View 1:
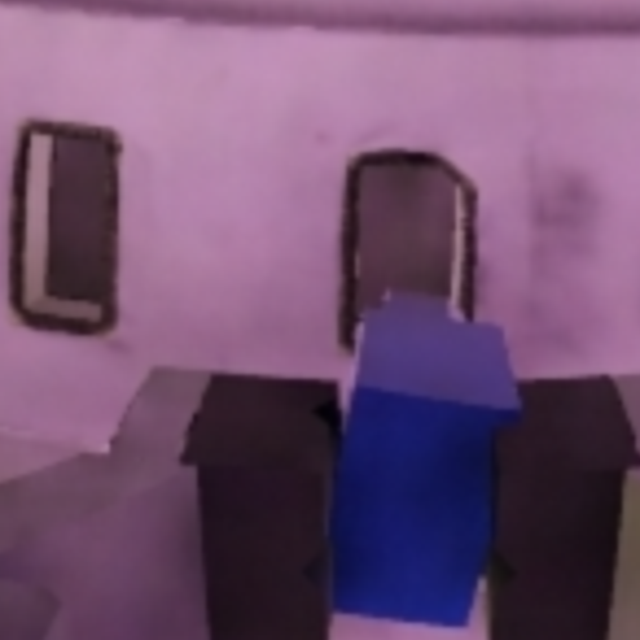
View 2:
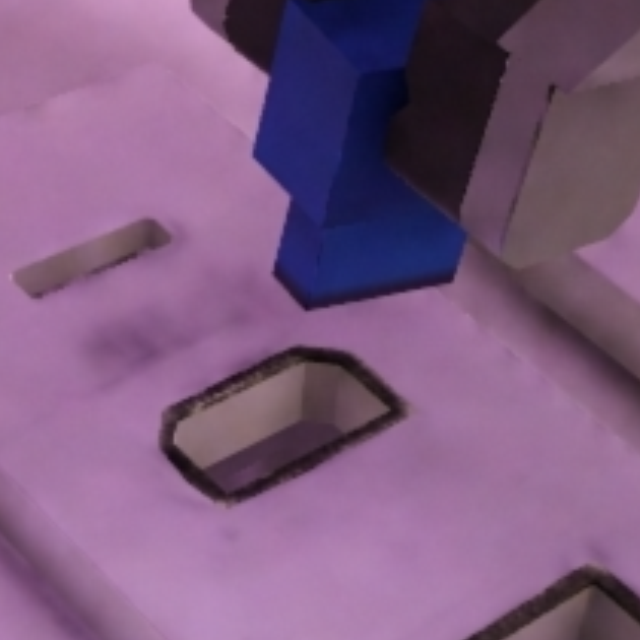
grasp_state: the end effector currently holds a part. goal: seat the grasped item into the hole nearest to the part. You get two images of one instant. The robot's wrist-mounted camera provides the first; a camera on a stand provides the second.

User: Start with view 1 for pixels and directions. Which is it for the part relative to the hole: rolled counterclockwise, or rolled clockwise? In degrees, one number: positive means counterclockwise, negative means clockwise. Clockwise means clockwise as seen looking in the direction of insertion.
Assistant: -7
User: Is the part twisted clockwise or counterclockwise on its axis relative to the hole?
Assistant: clockwise
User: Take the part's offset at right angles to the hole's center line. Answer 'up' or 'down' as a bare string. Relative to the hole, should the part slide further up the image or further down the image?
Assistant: up
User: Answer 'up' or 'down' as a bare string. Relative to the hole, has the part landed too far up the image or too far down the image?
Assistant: down
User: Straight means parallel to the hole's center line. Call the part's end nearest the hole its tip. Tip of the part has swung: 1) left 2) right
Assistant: 2
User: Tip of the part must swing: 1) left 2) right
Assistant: 1
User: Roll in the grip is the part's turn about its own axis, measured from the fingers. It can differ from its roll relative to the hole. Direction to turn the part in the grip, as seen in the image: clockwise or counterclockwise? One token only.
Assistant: counterclockwise
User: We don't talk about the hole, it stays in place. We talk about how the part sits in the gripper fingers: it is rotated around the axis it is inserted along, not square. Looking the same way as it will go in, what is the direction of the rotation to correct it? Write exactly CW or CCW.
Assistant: CCW
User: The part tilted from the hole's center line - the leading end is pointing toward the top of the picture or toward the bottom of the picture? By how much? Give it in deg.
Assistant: 9° up
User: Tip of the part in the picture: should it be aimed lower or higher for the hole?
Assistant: lower
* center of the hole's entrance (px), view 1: [408, 258]
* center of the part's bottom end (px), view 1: [412, 369]
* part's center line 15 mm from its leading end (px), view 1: [411, 444]
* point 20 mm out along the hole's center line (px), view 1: [413, 300]
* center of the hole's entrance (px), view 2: [278, 417]
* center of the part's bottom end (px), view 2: [358, 272]
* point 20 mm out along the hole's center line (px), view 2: [291, 249]
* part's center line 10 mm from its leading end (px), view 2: [382, 181]
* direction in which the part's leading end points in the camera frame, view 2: [-0.25, 0.75, 0.61]
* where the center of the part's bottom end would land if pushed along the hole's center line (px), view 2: [346, 379]
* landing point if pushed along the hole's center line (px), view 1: [409, 334]
